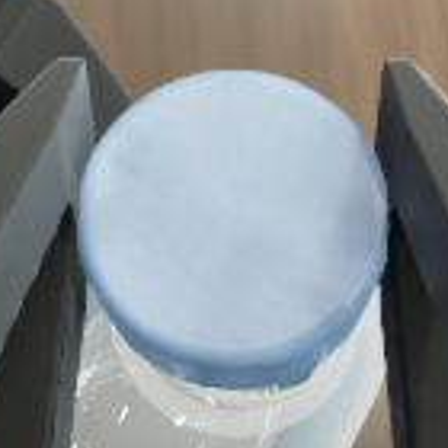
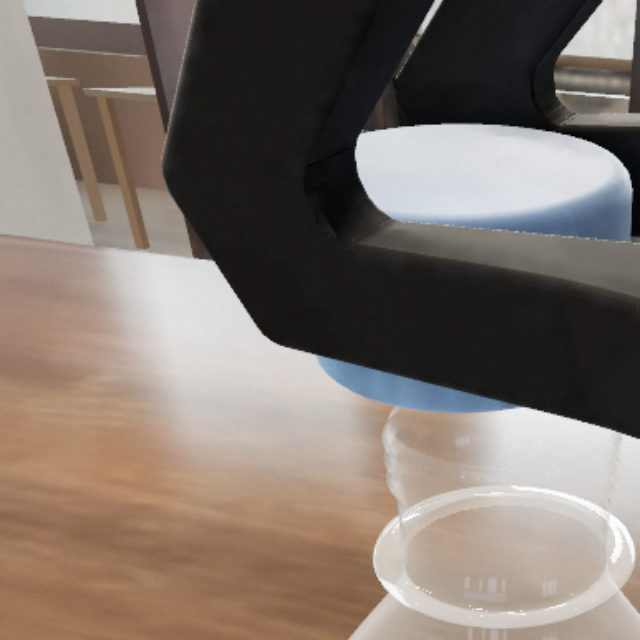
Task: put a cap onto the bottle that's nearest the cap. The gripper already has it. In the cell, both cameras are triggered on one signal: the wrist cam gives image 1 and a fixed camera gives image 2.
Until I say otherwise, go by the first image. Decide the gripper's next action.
Swing the cap's tail end 9° right, pivoting on its bottom. Shift the cap 4.1 mm right and 1.6 mm down in the image. Then push it straight on.
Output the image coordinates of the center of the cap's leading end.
(234, 250)
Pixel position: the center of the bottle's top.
(256, 287)
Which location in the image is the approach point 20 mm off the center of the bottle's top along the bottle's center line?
(290, 243)
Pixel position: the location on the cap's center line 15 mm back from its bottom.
(233, 213)
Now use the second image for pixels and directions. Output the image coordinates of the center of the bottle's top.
(505, 422)
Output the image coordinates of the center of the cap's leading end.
(473, 336)
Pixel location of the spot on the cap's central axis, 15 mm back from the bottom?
(458, 171)
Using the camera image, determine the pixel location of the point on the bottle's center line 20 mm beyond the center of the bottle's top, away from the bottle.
(505, 228)
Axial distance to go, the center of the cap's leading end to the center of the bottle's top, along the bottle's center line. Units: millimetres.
10.4 mm
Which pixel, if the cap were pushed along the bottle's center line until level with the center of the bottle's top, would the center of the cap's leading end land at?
(476, 433)
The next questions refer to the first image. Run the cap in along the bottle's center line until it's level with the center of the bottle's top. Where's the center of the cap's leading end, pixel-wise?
(221, 272)
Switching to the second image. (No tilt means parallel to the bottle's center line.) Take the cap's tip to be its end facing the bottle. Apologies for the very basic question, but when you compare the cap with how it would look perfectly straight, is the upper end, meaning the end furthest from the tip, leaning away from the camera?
No
